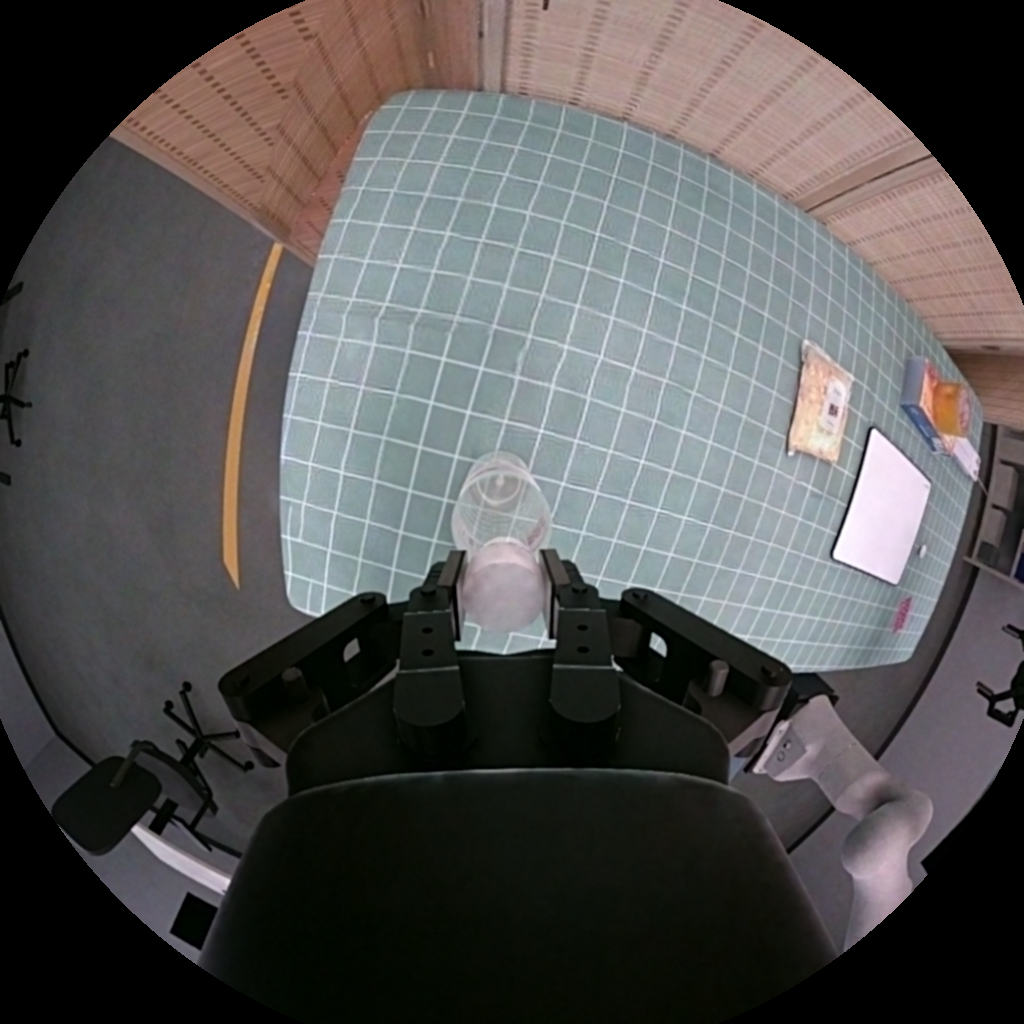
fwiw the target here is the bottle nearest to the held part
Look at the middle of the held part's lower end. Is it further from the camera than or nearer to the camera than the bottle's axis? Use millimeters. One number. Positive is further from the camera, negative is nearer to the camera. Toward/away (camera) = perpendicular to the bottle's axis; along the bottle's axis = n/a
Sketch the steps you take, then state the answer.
Leading end at (503, 576), bottle at (504, 561)
Gap along the axis ≈ 27.4 mm
Pushed straight on, it lands at (502, 552)
Its miss has a component of 9.5 px nearer to the camera
Scale that way ≈ 1.91 px/mm
Offset = 9.5 / 1.91 = 5.0 mm
Answer: -5.0

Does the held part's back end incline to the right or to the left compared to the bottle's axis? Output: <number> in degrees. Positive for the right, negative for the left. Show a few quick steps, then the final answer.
Leading end at (503, 576)
20 mm back along its center line: (503, 598)
If it were straight, that would be at (504, 598)
The difference has a component of 0.8 px to the left
At about 2.72 px/mm, that's 0.8 / 2.72 = 0.3 mm
Its back end leans asin(0.3 / 20) = 1° that way, so its leading end points to the right
Answer: -1
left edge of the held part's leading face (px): (466, 577)
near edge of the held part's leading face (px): (501, 541)
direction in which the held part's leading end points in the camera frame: [-0.03, -0.26, 0.96]
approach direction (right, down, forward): [-0.04, -0.26, 0.96]
